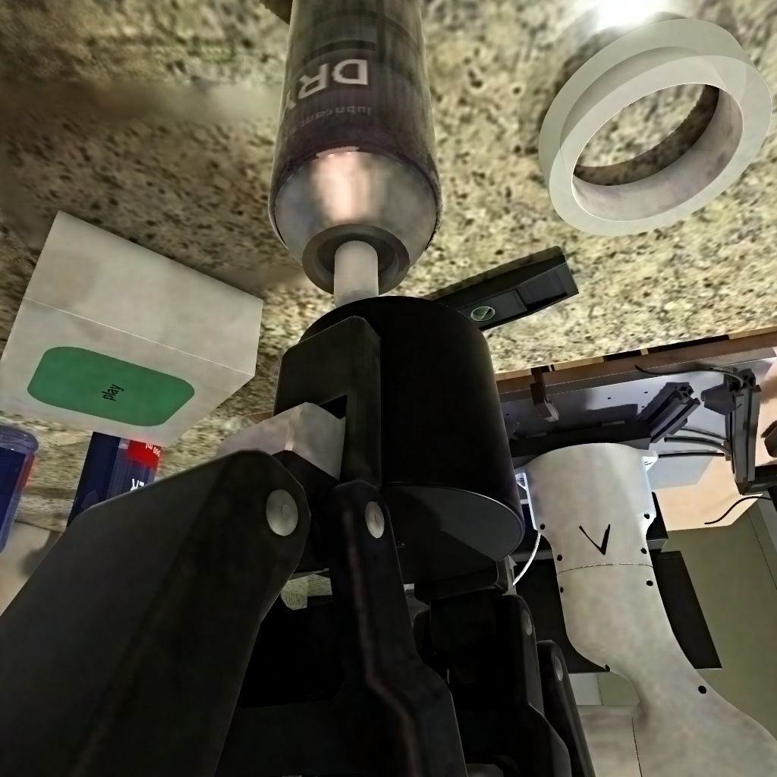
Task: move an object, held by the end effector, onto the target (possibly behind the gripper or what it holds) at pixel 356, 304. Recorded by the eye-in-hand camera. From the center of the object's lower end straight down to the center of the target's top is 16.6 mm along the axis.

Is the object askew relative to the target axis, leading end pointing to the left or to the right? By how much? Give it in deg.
right, 0.2°
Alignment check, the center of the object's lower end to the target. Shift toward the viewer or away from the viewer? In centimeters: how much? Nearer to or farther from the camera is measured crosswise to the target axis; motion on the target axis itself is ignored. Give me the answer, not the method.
toward, 0.67 cm
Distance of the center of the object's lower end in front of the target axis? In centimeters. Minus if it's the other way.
-0.67
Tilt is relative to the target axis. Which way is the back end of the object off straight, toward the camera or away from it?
Toward the camera, by 10.4°.
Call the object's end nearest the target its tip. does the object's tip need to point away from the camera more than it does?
no
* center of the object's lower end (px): (391, 370)
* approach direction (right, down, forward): [-0.03, -0.88, 0.48]
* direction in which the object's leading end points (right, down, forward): [-0.03, -0.78, 0.63]
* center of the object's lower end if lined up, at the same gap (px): (355, 357)
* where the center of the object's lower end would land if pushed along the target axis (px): (390, 319)
